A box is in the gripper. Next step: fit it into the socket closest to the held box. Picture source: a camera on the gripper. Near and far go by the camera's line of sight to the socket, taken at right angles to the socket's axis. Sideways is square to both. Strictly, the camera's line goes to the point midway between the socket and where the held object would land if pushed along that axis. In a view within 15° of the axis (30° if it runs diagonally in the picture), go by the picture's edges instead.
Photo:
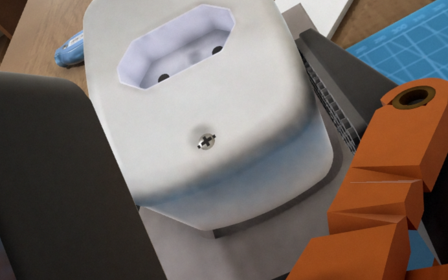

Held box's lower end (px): (229,112)
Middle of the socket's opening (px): (246,131)
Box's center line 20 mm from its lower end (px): (209,88)
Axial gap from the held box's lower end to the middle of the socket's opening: 13.5 mm
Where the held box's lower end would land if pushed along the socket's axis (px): (246,134)
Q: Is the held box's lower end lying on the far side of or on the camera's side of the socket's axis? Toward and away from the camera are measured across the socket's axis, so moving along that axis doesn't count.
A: Camera's side
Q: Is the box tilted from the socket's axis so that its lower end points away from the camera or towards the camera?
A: Away
